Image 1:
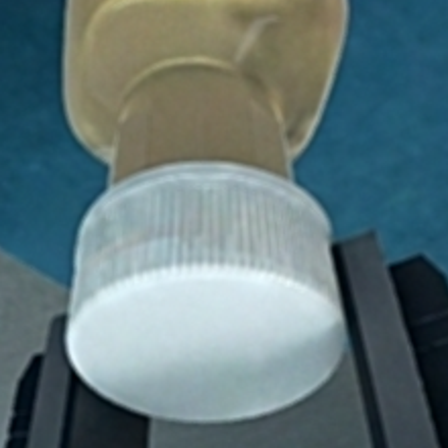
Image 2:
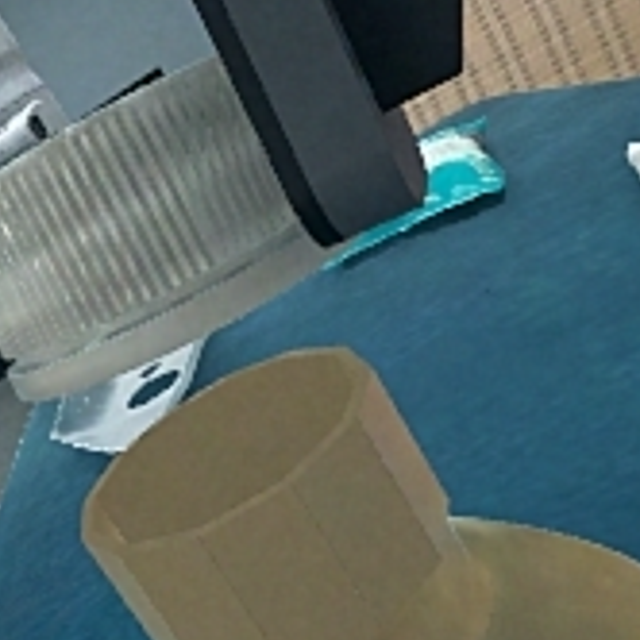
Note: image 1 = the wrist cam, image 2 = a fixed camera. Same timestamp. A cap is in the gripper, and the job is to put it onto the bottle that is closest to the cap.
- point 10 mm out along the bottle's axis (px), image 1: (202, 270)
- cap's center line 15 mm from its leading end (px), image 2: (118, 171)
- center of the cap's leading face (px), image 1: (205, 258)
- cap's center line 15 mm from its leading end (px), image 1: (206, 339)
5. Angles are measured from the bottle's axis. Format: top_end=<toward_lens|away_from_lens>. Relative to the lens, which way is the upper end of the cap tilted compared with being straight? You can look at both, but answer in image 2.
top_end=away_from_lens
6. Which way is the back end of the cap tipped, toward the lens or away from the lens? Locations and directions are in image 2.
Away from the lens
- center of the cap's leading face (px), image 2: (189, 307)
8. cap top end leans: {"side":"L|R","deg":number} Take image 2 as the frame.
{"side":"R","deg":5}
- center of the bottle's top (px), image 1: (201, 222)
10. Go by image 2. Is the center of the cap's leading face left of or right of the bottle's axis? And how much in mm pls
right, 5 mm
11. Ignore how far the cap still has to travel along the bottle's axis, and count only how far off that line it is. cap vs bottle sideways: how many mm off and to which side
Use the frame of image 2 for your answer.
5 mm, right
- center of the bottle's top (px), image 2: (216, 440)
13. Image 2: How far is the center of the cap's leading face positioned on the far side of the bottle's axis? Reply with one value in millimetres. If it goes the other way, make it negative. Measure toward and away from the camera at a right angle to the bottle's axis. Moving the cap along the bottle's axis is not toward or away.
+4
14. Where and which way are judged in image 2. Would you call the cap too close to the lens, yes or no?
No
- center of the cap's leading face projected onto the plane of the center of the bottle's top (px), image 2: (249, 403)
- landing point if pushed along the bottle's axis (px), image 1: (204, 198)
